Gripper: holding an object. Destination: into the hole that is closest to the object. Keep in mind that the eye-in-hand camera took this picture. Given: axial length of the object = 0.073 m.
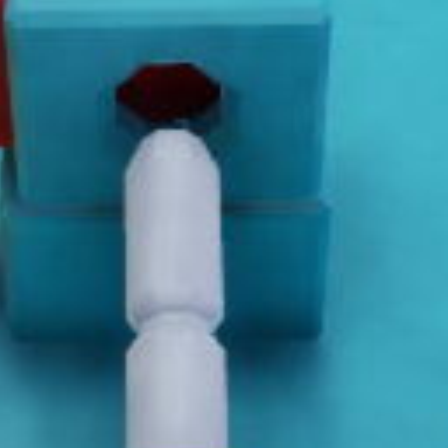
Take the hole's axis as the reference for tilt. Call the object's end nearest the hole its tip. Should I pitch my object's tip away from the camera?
Yes.
